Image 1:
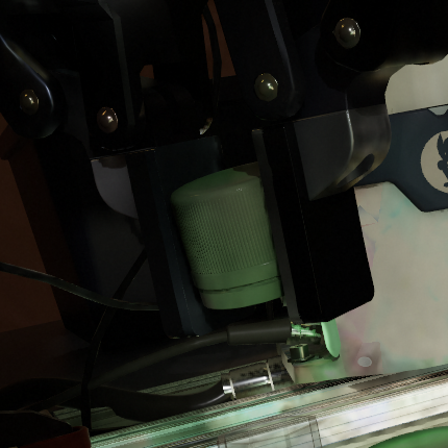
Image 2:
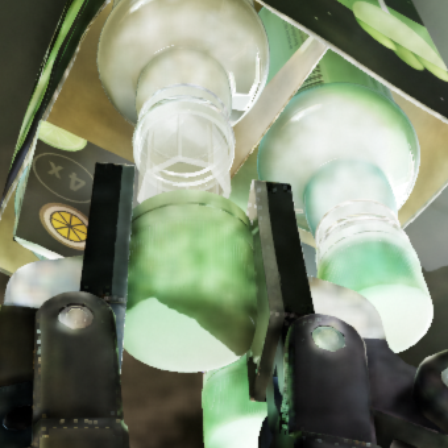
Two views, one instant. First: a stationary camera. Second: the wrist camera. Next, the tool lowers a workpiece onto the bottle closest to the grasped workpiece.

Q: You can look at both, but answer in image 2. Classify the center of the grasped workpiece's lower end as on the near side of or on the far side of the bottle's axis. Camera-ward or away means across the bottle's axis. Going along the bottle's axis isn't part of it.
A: Near side
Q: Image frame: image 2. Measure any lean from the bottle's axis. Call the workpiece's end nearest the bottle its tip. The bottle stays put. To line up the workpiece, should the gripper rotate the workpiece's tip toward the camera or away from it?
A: Rotate the tip 10° away from the camera.
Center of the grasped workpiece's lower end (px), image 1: (264, 286)
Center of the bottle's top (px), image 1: (267, 429)
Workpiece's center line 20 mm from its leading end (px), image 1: (235, 190)
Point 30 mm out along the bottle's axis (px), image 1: (236, 278)
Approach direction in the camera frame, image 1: [0.18, 0.98, 0.11]
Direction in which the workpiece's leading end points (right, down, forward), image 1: [0.24, 0.93, 0.27]
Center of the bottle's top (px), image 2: (183, 195)
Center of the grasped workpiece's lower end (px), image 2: (187, 235)
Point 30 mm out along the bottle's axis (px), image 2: (184, 283)
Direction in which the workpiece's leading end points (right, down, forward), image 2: [0.02, -0.71, 0.71]
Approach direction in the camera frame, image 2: [0.01, -0.57, 0.82]
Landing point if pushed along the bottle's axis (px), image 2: (187, 160)
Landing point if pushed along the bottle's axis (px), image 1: (290, 416)
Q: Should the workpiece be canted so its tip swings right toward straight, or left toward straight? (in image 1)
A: Left
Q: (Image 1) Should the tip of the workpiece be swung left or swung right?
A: It should be swung left.
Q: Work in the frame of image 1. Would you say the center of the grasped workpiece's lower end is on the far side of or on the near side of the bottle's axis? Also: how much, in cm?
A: Far side, 0.76 cm
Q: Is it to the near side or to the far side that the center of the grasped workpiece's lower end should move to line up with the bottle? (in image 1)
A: Near side
